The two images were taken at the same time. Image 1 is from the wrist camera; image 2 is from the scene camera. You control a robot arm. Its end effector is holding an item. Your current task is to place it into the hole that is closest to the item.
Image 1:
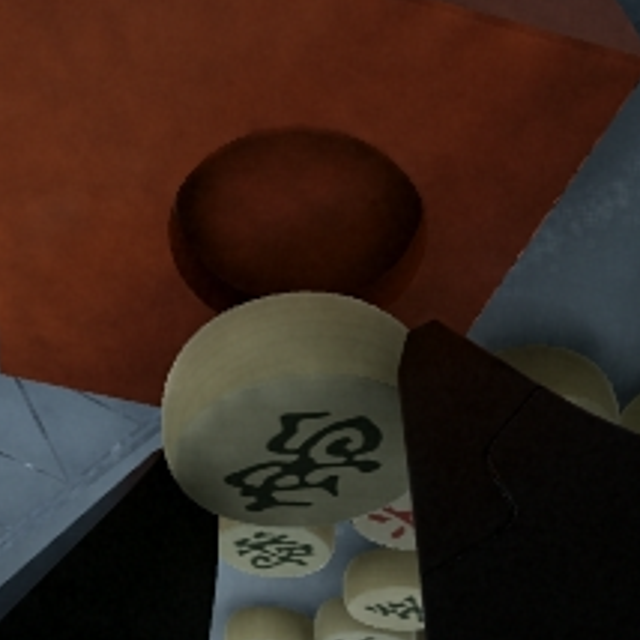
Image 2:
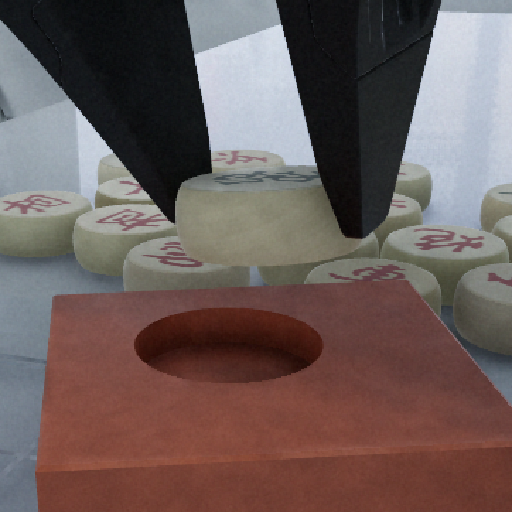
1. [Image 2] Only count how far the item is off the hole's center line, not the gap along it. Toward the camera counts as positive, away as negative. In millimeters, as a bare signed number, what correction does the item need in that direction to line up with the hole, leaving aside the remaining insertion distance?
5
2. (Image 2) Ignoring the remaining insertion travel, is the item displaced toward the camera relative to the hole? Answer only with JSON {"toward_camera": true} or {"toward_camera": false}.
{"toward_camera": false}
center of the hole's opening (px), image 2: (228, 342)
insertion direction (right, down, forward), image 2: [0.02, 0.92, 0.40]
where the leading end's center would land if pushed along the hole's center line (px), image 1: (300, 295)
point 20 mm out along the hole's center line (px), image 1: (288, 344)
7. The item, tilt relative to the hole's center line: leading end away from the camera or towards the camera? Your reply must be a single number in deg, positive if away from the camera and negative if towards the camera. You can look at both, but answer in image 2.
-7
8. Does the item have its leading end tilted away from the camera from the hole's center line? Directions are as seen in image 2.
no
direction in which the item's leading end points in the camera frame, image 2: [0.07, 0.96, 0.28]
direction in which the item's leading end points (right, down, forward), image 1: [-0.03, -0.75, 0.66]
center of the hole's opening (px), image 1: (295, 246)
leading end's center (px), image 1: (295, 383)
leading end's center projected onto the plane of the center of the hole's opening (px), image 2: (270, 333)
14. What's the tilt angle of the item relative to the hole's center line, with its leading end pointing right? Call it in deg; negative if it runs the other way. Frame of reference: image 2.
3
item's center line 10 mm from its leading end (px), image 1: (302, 441)
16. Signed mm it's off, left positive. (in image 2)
-8 mm
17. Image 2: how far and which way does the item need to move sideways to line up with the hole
8 mm left
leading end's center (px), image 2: (272, 246)
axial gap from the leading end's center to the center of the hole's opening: 18 mm
